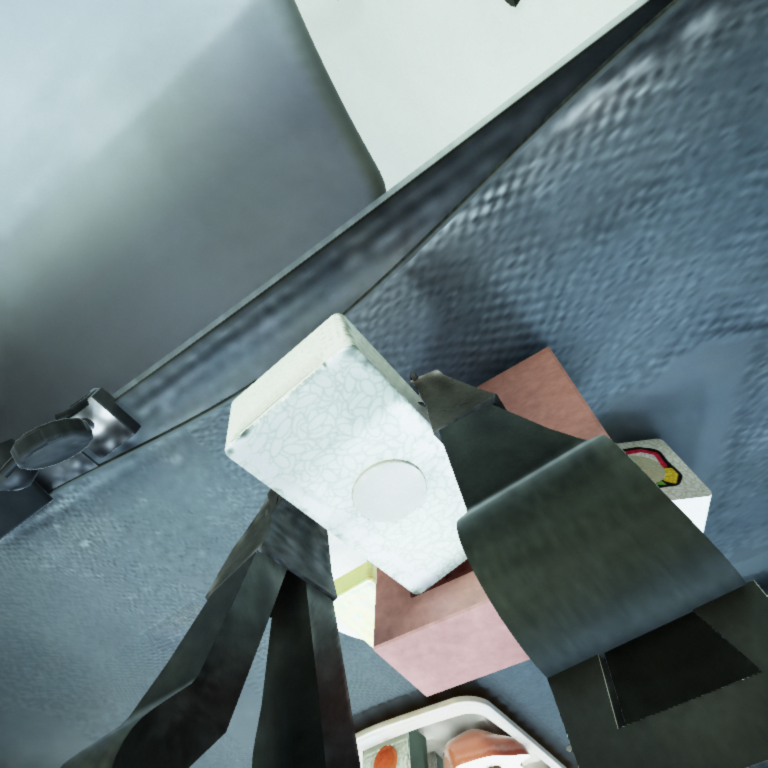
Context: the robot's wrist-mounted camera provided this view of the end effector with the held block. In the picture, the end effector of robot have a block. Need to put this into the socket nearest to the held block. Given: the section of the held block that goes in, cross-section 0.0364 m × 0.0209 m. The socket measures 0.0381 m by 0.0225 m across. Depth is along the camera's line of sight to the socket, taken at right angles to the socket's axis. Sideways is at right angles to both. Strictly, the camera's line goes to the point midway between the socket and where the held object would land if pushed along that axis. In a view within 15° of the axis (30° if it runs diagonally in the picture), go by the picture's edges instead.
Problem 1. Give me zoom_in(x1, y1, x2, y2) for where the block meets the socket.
zoom_in(190, 200, 640, 650)
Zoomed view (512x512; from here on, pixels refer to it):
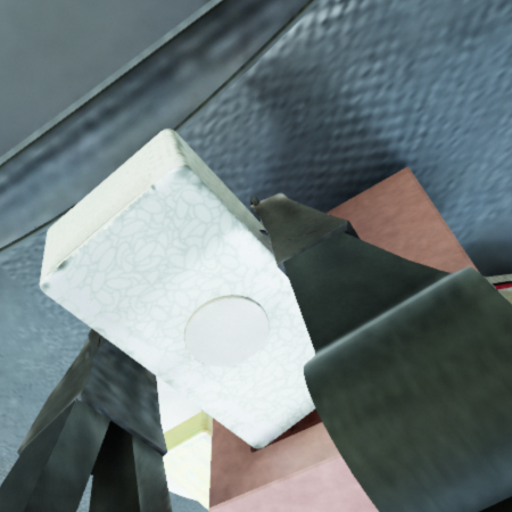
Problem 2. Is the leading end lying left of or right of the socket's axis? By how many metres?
0.0005 m left
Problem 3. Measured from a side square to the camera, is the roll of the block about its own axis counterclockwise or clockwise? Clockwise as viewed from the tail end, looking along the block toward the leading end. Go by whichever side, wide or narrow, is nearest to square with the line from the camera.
clockwise
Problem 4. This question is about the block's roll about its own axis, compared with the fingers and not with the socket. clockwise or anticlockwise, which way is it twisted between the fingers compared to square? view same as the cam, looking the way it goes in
anticlockwise
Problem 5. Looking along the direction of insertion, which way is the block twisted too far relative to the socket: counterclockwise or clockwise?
counterclockwise
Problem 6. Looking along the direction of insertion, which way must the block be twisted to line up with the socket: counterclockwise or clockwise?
clockwise
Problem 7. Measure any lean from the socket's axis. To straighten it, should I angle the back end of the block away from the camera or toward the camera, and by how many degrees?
Away from the camera, 5 degrees
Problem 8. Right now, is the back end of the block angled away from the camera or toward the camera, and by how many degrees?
Toward the camera, 5 degrees
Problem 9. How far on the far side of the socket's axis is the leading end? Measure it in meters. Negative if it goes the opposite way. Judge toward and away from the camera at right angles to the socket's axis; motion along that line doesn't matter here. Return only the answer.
0.0021
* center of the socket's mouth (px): (312, 387)
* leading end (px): (302, 378)
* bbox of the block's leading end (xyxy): [239, 310, 376, 452]
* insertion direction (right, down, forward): [0.58, 0.72, 0.38]
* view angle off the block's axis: 45°
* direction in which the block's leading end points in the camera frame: [0.63, 0.63, 0.46]
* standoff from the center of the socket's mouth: 0.0024 m
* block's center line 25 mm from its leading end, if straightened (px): (247, 314)
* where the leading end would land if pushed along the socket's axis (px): (307, 383)
